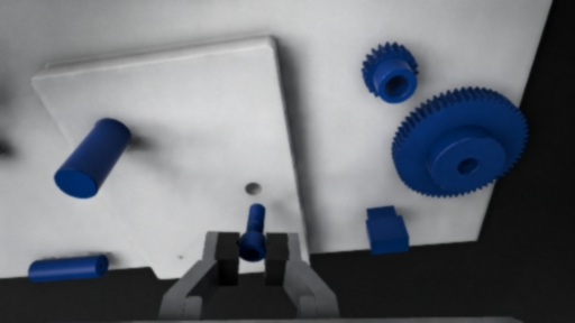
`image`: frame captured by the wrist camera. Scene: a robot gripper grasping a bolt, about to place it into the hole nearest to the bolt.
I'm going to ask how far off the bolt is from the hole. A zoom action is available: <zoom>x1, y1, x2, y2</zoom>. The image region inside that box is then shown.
<zoom>220, 160, 340, 280</zoom>
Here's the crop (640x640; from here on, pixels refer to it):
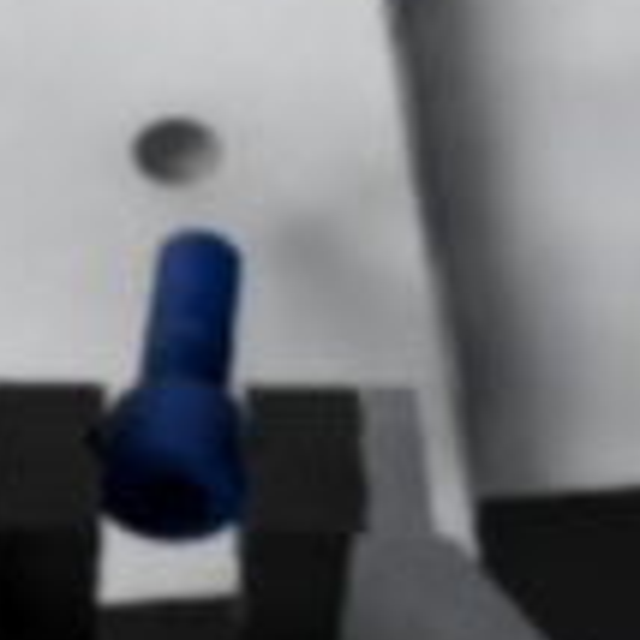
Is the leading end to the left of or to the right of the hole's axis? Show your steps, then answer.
Leading end at [200, 257], hole at [179, 154]
Gap along the axis ≈ 11.3 mm
Pushed straight in, it lands at [208, 176]
Its miss has a component of 32.0 px to the right
Scale that way ≈ 9.98 px/mm
Offset = 32.0 / 9.98 = 3.2 mm
=> right
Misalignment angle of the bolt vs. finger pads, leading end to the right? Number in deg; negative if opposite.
+5
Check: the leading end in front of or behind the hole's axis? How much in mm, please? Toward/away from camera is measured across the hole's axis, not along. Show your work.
Leading end at [200, 257], hole at [179, 154]
Gap along the axis ≈ 11.3 mm
Pushed straight in, it lands at [208, 176]
Its miss has a component of 18.3 px away from the viewer
Scale that way ≈ 7.25 px/mm
Offset = 18.3 / 7.25 = 2.5 mm
=> behind, 2.5 mm
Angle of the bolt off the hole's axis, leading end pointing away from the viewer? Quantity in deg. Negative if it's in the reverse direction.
+1
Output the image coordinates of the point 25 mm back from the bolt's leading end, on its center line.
[173, 467]
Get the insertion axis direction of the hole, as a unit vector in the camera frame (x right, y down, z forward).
[0.01, -0.62, 0.79]
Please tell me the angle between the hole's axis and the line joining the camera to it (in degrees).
43°
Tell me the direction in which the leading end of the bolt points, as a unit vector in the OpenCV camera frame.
[0.02, -0.60, 0.80]
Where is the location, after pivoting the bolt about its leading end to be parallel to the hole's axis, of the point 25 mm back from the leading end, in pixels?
[177, 470]
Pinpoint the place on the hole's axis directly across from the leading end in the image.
[168, 235]
